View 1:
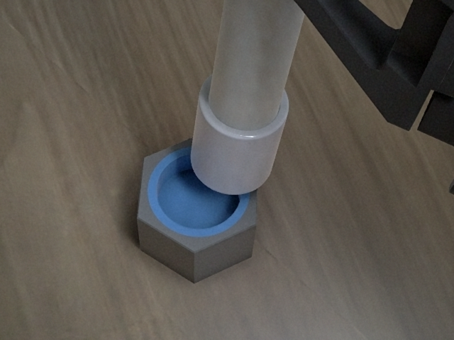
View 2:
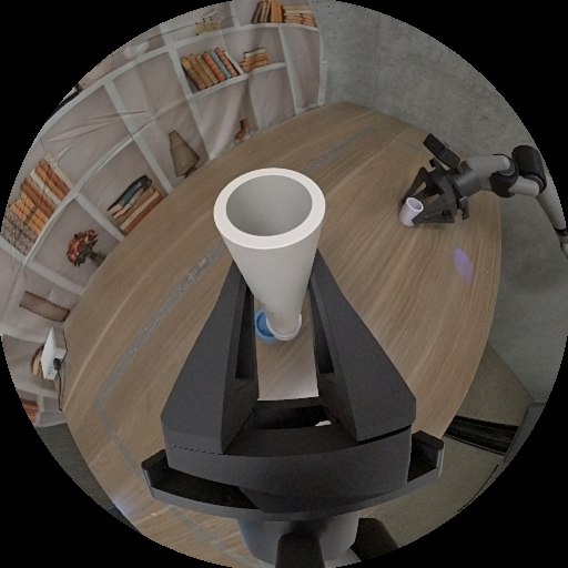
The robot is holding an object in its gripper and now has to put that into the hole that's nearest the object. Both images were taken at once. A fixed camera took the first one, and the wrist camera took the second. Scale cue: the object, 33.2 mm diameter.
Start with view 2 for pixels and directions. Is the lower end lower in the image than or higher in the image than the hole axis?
lower
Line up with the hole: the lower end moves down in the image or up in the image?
up
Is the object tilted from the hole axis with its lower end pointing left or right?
left
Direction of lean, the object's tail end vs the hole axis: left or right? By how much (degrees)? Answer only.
4° right
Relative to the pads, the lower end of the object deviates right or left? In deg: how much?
0°
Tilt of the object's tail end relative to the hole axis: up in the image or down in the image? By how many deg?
2° down
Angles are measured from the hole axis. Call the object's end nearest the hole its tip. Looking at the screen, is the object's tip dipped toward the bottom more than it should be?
No
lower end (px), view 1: (231, 160)
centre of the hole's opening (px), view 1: (198, 190)
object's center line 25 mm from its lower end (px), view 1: (238, 126)
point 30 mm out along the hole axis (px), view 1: (199, 153)
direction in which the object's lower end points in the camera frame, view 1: [-0.11, 0.51, 0.85]
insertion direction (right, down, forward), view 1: [-0.04, 0.48, 0.88]
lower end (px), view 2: (284, 326)
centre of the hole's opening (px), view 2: (270, 322)
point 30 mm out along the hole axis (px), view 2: (265, 316)
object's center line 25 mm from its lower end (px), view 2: (284, 322)
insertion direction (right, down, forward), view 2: [0.10, 0.38, 0.92]
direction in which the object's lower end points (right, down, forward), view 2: [0.02, 0.35, 0.94]
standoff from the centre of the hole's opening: 3.5 mm
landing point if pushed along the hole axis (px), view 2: (285, 326)
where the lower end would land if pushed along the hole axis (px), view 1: (230, 164)
